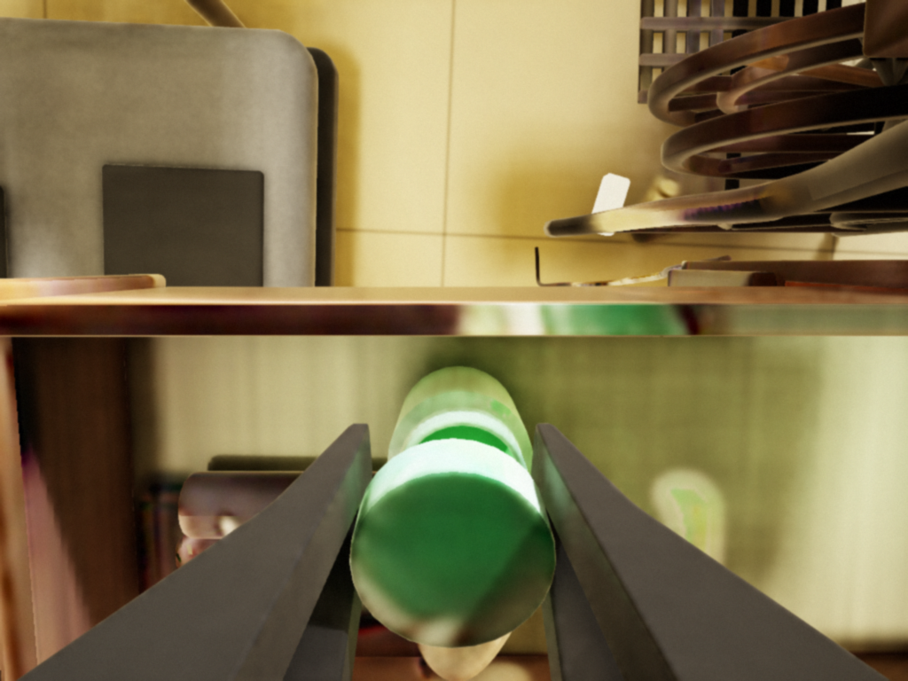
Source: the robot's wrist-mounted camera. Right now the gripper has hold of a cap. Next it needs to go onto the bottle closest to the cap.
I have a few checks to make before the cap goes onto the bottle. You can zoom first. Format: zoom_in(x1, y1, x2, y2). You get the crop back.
zoom_in(320, 350, 610, 640)
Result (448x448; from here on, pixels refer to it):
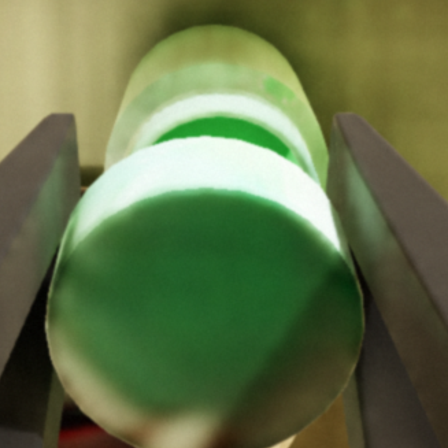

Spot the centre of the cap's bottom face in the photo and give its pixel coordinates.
[204, 266]

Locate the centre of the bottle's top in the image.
[218, 207]

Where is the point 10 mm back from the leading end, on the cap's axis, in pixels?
[205, 325]

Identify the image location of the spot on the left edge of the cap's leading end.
[59, 270]

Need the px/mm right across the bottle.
8.4

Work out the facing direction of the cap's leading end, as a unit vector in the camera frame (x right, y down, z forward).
[-0.01, -0.28, 0.96]

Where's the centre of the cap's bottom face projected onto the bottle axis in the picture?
[221, 265]

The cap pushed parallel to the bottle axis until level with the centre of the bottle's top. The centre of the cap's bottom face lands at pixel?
[203, 208]

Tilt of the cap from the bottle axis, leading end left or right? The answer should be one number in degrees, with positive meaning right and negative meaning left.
0

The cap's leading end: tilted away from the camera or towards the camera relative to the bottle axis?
towards

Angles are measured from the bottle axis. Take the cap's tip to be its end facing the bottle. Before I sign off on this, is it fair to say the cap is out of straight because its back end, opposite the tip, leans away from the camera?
Yes
